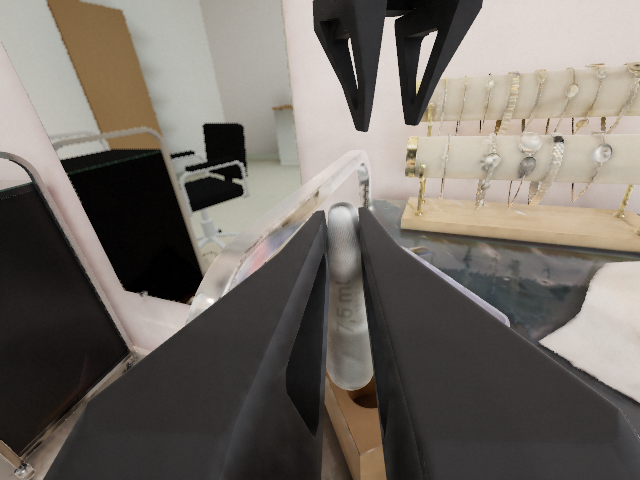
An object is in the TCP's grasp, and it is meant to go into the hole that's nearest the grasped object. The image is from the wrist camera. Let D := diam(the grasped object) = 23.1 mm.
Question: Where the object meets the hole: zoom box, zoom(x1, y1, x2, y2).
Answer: zoom(180, 130, 530, 480)
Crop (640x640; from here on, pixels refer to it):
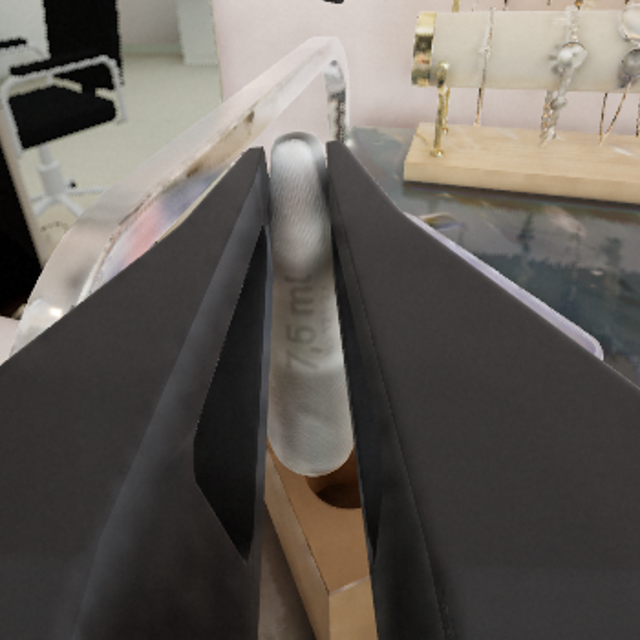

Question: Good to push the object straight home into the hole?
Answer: Not yet. Tilt the object's upper end 7° away from the viewer, pivoting on its lower end. Shift the object 8.8 mm to the right and 8.0 mm away from the viewer. Then guide it straight in.

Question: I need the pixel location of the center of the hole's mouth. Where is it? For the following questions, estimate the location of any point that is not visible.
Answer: [345, 468]

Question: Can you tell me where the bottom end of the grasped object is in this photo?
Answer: [312, 439]

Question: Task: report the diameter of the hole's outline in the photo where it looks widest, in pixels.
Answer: 86

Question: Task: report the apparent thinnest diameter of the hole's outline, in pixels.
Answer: 74

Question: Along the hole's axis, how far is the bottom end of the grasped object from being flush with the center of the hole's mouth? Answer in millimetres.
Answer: 22.7 mm

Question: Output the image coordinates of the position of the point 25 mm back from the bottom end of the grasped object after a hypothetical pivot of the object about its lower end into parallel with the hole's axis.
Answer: [309, 368]

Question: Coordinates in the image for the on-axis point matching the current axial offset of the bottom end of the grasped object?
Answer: [345, 414]
